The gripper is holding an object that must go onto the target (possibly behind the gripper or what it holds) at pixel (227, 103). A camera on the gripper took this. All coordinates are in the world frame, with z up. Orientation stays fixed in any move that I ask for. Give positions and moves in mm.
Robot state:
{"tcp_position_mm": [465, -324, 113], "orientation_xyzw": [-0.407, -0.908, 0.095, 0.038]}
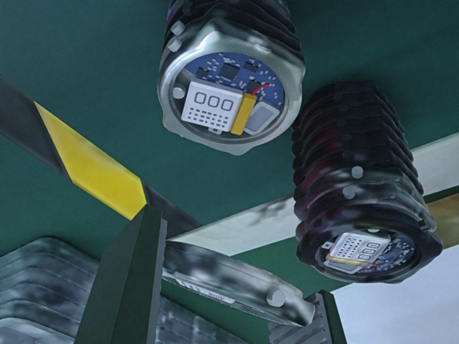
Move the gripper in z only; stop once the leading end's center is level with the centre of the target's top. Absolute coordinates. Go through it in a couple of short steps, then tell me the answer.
Now at [465, -324, 113]
Move by [0, 0, -44]
x: 465 + 0 = 465
y: -324 + 0 = -324
z: 113 - 44 = 69
So: [465, -324, 69]

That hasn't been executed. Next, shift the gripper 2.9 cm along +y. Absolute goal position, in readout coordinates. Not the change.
[465, -295, 113]
